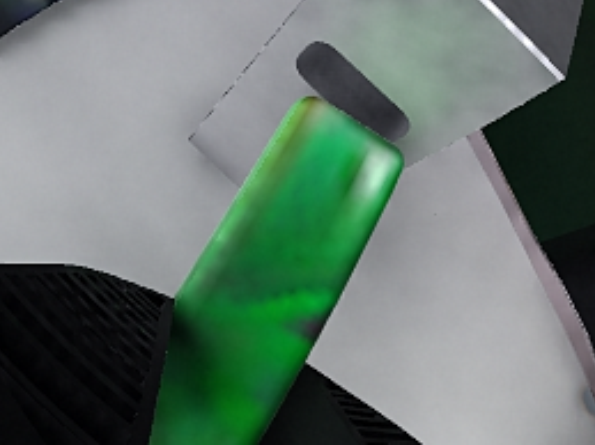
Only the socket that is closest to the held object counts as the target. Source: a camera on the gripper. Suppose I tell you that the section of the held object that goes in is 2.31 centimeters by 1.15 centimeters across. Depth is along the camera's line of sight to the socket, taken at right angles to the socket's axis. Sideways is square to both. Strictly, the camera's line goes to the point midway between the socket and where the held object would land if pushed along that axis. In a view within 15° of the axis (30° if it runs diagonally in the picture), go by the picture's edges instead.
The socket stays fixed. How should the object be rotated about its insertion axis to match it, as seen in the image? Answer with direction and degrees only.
clockwise 6 degrees

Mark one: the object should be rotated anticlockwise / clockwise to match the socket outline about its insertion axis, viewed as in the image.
clockwise

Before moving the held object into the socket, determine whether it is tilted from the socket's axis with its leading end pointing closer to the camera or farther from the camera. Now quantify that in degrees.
Closer, 14 deg

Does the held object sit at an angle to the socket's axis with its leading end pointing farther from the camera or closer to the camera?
Closer

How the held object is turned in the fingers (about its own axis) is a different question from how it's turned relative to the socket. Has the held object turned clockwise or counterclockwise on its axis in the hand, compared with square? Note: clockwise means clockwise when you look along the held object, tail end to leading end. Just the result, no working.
Counterclockwise

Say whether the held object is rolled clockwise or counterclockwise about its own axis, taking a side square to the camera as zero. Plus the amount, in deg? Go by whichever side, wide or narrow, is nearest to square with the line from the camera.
Clockwise, 9 deg

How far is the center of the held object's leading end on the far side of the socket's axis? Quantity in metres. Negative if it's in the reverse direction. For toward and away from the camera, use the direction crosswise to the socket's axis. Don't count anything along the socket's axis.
0.0040

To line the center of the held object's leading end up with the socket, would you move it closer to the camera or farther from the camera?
Closer

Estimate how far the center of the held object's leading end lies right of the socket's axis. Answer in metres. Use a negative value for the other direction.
0.0035

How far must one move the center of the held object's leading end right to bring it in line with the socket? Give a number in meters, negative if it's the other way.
-0.0035

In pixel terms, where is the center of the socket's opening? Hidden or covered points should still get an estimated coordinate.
(351, 95)

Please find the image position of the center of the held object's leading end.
(353, 125)

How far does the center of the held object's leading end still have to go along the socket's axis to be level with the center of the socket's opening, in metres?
0.0022 m

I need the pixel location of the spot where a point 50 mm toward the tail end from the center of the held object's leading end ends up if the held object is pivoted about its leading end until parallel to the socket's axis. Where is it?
(181, 351)

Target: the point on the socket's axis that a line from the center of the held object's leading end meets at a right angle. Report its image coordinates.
(345, 103)

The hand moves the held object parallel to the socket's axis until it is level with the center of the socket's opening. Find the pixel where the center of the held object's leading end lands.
(358, 117)
